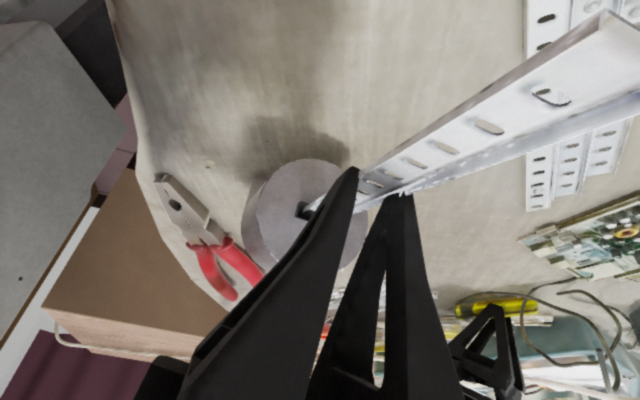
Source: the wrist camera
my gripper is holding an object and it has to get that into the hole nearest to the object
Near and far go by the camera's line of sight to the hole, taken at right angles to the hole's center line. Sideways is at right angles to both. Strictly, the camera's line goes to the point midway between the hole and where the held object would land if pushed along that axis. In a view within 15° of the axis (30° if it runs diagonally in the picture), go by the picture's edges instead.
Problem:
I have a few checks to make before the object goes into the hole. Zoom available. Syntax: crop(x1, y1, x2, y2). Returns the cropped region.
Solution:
crop(270, 150, 370, 250)
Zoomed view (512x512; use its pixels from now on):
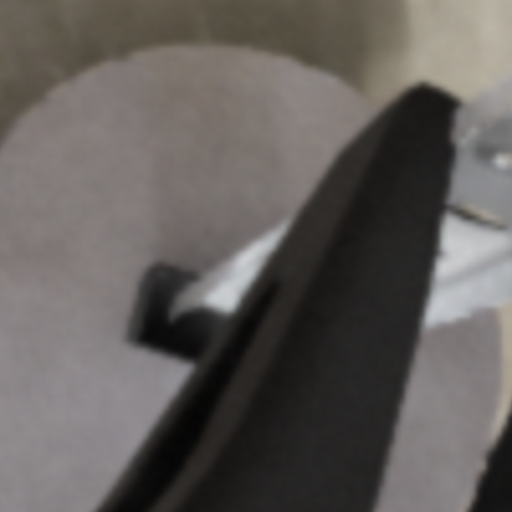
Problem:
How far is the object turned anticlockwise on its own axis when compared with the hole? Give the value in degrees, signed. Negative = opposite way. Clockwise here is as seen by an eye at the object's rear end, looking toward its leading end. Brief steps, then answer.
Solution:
Across its leading end, its midline runs from (172, 304) to (306, 358)
Matched to the hole, that would run from (170, 309) to (307, 353)
So it's rolled about 4° clockwise
Final answer: -4
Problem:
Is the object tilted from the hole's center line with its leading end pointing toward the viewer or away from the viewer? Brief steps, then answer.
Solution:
If it were straight, the object would be seen about 22° from end-on
It's seen about 16° from end-on
Its rear end leans 22 - 16 = 6° toward the viewer, so its leading end points away from the viewer
Final answer: away
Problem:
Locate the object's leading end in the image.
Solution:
(240, 331)
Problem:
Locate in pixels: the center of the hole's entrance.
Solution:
(236, 334)
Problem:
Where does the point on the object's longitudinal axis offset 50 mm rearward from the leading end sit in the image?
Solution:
(391, 257)
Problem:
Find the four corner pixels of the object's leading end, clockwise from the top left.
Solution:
(178, 289), (311, 343), (301, 373), (166, 320)
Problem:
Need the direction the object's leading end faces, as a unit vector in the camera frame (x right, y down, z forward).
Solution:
[-0.26, 0.16, 0.95]
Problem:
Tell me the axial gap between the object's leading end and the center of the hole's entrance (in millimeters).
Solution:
0.9 mm
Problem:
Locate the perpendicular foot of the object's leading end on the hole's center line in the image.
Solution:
(239, 333)
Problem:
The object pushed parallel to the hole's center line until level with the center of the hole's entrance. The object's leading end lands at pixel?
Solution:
(237, 333)
